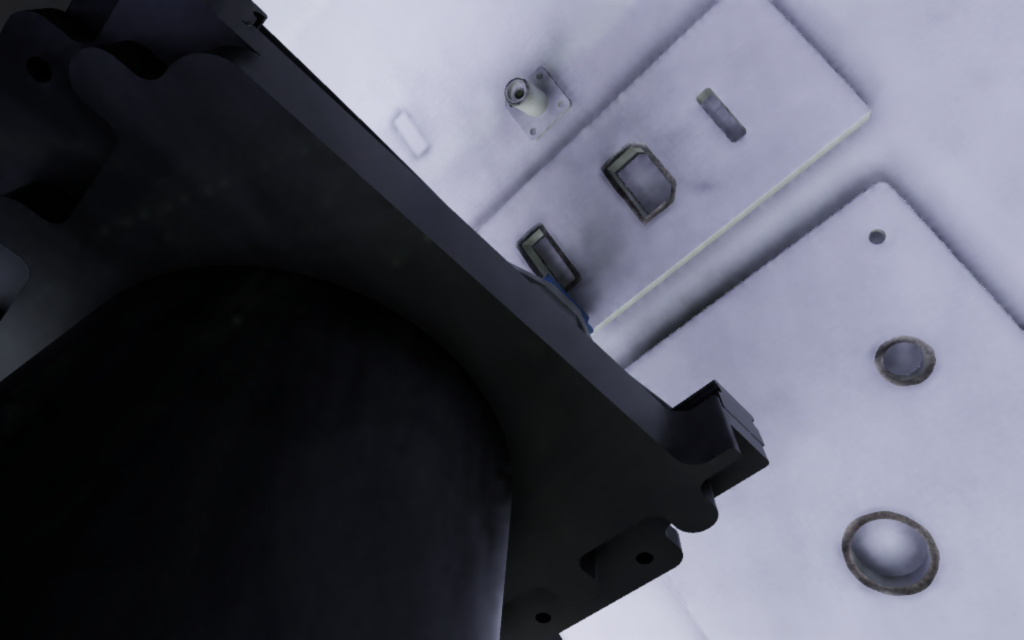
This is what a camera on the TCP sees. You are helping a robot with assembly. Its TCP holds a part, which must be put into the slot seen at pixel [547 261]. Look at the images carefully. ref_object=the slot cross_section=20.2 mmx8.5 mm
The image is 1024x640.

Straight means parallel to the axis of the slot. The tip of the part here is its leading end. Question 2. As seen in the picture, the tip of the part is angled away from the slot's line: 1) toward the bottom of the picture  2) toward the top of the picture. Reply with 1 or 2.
2
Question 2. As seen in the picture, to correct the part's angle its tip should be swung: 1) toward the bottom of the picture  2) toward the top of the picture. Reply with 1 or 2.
1
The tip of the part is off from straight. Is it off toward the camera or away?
away
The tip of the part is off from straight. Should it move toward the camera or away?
toward
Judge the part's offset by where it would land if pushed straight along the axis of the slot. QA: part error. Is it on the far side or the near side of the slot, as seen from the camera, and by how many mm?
Near side, 6.9 mm
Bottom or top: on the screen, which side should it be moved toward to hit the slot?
top
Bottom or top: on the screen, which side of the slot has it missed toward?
bottom
